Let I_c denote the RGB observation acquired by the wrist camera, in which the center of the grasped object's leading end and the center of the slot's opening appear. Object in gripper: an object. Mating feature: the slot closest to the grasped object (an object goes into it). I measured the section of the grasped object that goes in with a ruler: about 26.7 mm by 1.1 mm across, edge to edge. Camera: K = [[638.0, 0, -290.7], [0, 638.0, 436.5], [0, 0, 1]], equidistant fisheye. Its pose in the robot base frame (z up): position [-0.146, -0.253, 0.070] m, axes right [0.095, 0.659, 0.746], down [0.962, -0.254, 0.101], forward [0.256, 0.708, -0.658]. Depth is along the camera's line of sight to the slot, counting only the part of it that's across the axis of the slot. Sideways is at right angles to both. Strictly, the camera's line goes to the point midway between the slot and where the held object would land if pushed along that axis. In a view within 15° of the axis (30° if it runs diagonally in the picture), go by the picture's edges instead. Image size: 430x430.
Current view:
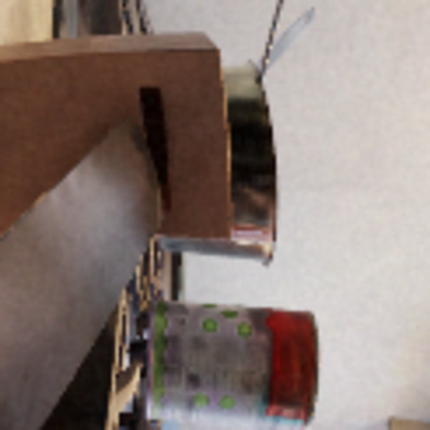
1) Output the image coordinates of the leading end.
(150, 159)
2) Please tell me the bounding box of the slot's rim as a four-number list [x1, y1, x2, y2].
[135, 86, 172, 211]
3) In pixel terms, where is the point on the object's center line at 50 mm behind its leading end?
(97, 240)
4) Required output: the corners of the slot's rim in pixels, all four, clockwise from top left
(135, 86), (161, 86), (172, 211), (148, 211)
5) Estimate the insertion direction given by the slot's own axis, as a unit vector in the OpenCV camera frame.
[0.56, -0.63, 0.54]
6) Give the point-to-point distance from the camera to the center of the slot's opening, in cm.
17.1 cm
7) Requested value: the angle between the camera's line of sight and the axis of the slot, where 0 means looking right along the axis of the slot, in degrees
15.5°
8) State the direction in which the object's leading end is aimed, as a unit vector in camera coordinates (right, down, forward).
[0.69, -0.61, 0.39]
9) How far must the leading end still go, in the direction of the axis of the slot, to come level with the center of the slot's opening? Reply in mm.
Unclear from this far: about 0 to 7 mm. A closer look would help.
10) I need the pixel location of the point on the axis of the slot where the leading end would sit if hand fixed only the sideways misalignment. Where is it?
(156, 152)
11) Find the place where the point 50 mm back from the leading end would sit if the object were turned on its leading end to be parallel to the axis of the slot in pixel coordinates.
(149, 237)
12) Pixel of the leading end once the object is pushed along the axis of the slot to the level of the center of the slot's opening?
(150, 157)
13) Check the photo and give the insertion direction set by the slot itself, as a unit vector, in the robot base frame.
[-0.41, 0.91, 0.00]
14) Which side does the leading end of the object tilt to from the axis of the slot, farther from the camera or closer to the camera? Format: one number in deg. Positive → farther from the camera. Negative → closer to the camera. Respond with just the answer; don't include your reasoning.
-2.4
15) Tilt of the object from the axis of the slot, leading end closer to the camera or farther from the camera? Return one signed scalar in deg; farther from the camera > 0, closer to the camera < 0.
-2.4
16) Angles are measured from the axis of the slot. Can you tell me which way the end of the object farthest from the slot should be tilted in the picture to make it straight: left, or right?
Right
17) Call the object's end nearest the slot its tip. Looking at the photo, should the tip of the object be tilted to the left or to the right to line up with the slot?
To the left.
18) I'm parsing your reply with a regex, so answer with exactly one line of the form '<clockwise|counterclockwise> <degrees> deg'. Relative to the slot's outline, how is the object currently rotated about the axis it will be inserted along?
counterclockwise 13.7 deg
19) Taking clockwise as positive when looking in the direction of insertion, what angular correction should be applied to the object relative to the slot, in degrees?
13.7°
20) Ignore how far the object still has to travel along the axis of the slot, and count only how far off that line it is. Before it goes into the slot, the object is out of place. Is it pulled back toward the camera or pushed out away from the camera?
Pushed out
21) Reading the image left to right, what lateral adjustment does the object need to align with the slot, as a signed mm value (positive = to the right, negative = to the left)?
+1.5 mm
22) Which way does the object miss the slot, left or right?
left
